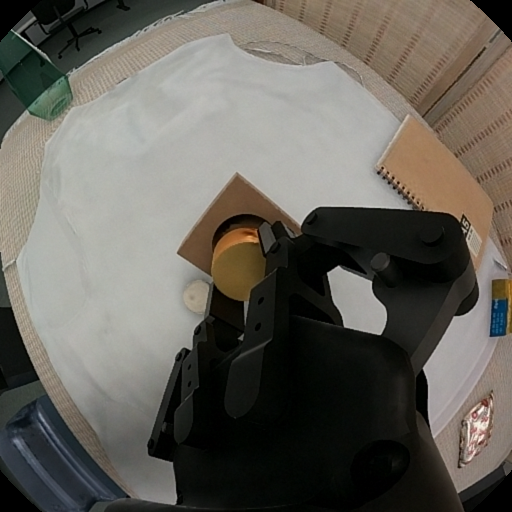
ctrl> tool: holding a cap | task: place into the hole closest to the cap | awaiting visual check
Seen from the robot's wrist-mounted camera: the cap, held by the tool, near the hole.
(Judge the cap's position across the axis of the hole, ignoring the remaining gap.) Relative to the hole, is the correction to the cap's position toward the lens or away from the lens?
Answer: Toward the lens
